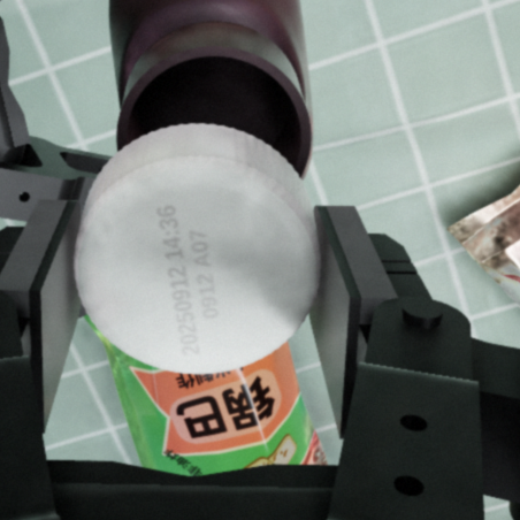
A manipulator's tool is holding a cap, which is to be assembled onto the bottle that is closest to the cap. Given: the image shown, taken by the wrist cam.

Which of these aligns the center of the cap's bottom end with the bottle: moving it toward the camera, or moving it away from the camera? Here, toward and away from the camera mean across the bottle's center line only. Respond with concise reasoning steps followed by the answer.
Leading end at [198, 228], bottle at [213, 139]
Gap along the axis ≈ 3.4 mm
Pushed straight on, it lands at [198, 219]
Its miss has a component of 79.8 px away from the camera
Scale that way ≈ 5.05 px/mm
Offset = 79.8 / 5.05 = 15.8 mm
So: Toward
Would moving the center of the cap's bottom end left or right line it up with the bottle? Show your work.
Leading end at [198, 228], bottle at [213, 139]
Gap along the axis ≈ 3.4 mm
Pushed straight on, it lands at [198, 219]
Its miss has a component of 15.8 px left
Scale that way ≈ 5.53 px/mm
Offset = 15.8 / 5.53 = 2.9 mm
So: Right
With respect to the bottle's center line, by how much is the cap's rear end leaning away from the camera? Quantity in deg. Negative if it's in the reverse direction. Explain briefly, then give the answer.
If it were straight, the cap would be seen about 28° from end-on
It's seen about 29° from end-on
Its rear end leans 29 - 28 = 1° away from the camera, so its leading end points toward the camera
So: 1
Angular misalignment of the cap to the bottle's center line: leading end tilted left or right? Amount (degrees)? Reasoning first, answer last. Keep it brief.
Leading end at [198, 228]
10 mm back along its center line: [197, 257]
If it were straight, that would be at [198, 256]
The difference has a component of 0.8 px left
At about 5.9 px/mm, that's 0.8 / 5.9 = 0.1 mm
Its rear end leans asin(0.1 / 10) = 1° that way, so its leading end points right
So: Right, 1°
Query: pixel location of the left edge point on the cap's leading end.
[83, 228]
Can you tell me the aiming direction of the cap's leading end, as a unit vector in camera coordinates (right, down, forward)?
[0.01, -0.35, 0.94]
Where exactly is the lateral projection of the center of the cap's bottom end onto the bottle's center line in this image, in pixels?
[213, 147]
